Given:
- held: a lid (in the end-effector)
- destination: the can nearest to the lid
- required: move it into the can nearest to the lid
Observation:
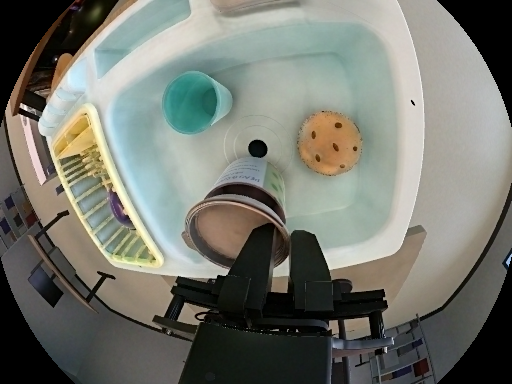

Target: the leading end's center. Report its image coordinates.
(238, 232)
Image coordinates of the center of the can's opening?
(241, 221)
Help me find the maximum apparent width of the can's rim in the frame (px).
82 px
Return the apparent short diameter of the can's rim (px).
64 px
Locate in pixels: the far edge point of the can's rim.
(233, 248)
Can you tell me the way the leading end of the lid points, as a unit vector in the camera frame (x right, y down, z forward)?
[0.16, -0.55, 0.82]
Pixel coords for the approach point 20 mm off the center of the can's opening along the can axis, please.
(236, 240)
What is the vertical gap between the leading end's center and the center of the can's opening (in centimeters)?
1.86 cm
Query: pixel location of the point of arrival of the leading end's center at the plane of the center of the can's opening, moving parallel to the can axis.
(243, 215)
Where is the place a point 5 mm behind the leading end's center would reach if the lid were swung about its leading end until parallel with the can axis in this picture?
(236, 238)
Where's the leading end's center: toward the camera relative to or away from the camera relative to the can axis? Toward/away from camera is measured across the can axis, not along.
toward
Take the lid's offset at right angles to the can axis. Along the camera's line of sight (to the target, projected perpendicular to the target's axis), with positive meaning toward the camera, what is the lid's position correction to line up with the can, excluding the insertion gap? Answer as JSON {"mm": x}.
{"mm": -5.6}
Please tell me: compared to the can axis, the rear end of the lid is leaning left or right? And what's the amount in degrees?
left, 0.6°
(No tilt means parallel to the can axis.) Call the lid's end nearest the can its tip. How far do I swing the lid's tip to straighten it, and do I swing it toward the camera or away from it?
6.0°, away from the camera
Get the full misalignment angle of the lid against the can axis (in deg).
6.0°
